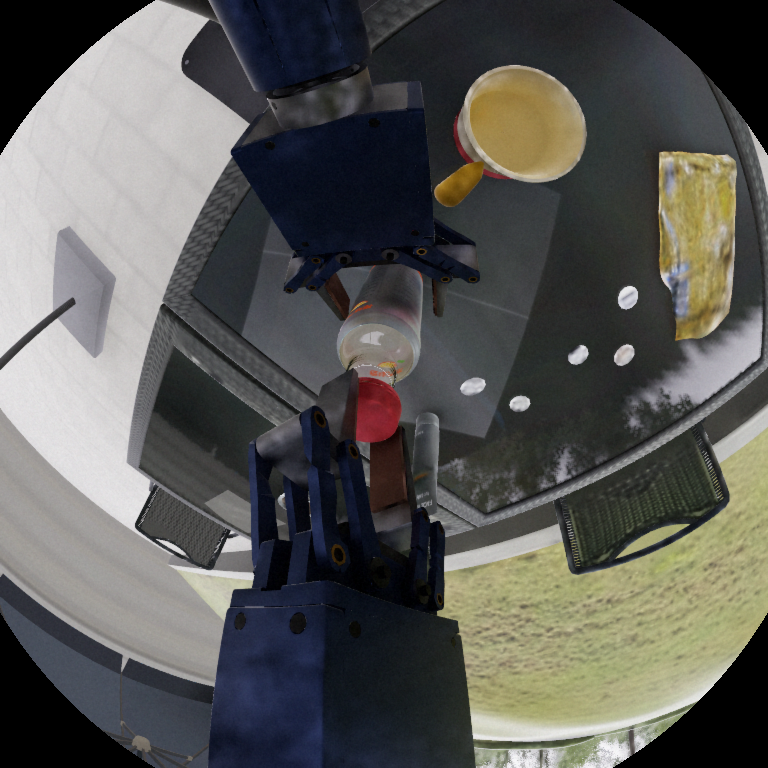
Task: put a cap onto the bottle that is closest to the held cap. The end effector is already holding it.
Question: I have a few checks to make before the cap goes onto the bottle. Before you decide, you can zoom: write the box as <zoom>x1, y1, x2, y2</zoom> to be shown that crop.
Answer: <zoom>340, 350, 440, 450</zoom>
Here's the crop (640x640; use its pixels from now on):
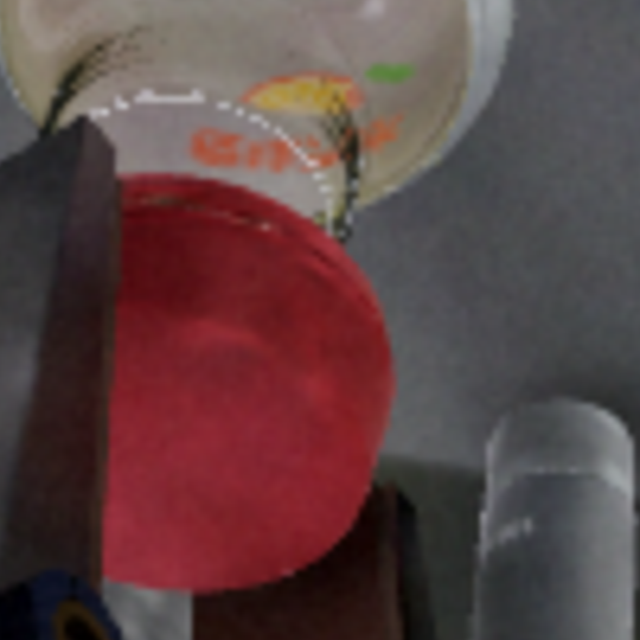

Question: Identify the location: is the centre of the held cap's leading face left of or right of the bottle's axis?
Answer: Right

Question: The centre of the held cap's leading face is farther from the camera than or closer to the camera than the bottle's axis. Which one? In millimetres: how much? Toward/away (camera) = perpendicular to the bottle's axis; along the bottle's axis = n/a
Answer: Farther, 2.6 mm

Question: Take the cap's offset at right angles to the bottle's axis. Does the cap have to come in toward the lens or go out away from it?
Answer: in
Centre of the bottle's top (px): x=187, y=214
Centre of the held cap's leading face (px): x=186, y=321
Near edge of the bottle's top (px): x=216, y=93
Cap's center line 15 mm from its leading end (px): x=158, y=440
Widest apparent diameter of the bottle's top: 309 px
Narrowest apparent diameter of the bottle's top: 233 px
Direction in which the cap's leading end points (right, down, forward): [0.12, -0.65, 0.75]
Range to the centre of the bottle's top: 18.8 cm
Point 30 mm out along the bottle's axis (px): x=130, y=442

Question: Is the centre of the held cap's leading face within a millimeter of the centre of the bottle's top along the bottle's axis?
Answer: No
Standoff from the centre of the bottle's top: 11.5 mm
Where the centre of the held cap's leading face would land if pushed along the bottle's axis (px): x=205, y=240
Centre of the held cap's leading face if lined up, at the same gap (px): x=167, y=295
